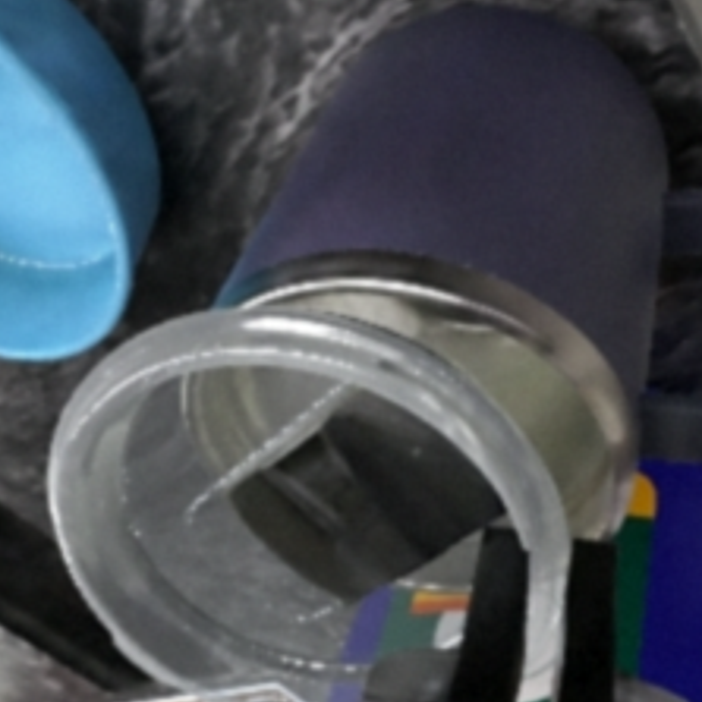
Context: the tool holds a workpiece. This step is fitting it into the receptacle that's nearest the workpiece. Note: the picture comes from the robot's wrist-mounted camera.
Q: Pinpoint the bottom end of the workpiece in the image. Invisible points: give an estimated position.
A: (319, 507)

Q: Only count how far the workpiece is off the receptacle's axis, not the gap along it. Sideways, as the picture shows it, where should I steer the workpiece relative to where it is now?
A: Further right

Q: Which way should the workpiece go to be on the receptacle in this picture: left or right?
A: right

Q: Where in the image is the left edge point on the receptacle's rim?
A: (192, 397)

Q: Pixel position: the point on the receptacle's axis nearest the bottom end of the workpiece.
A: (371, 539)

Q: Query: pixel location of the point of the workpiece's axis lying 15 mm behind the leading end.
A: (297, 560)

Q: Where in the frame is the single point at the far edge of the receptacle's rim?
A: (353, 571)

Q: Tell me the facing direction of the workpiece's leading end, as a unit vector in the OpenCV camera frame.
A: [0.21, -0.61, 0.76]

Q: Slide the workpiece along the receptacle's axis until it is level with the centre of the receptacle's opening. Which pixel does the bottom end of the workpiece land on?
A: (345, 436)

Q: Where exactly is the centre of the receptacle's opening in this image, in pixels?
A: (394, 468)

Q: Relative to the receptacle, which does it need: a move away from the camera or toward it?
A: away

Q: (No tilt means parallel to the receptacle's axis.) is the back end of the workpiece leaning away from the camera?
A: no
